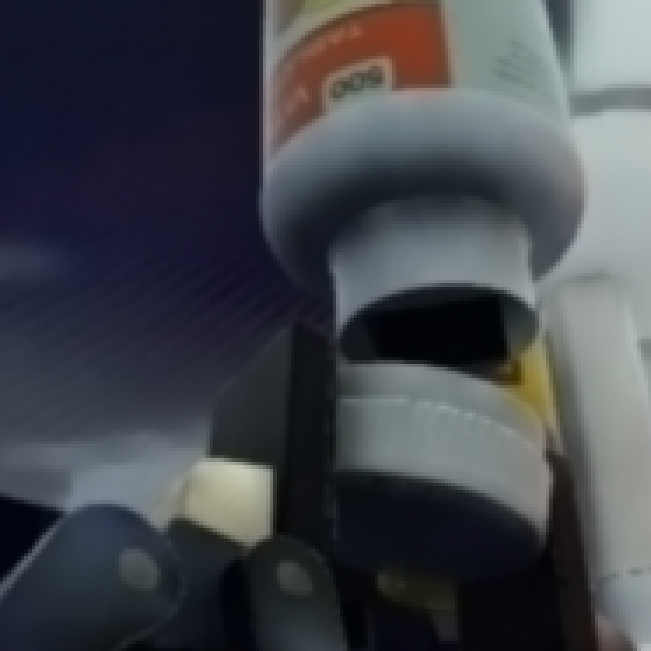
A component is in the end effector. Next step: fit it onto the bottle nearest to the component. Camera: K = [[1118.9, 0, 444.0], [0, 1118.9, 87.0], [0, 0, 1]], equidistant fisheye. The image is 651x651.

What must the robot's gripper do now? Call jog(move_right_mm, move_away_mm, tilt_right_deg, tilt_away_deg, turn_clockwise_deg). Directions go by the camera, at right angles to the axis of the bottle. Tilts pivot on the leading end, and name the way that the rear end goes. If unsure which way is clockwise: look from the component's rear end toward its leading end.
jog(4.1, 5.6, 13, 3, 0)
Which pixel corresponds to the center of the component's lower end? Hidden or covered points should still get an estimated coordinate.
(420, 428)
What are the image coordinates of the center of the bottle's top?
(438, 338)
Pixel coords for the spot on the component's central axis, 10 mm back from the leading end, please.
(410, 489)
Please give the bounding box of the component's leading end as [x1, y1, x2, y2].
[299, 363, 545, 482]
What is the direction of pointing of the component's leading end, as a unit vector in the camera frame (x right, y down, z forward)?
[0.14, -0.70, 0.70]
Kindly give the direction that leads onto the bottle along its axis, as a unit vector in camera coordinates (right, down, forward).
[-0.10, -0.73, 0.67]
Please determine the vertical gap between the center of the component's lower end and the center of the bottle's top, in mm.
18
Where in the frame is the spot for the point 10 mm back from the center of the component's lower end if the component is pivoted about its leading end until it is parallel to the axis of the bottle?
(427, 491)
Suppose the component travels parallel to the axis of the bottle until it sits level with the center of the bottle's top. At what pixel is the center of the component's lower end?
(410, 323)
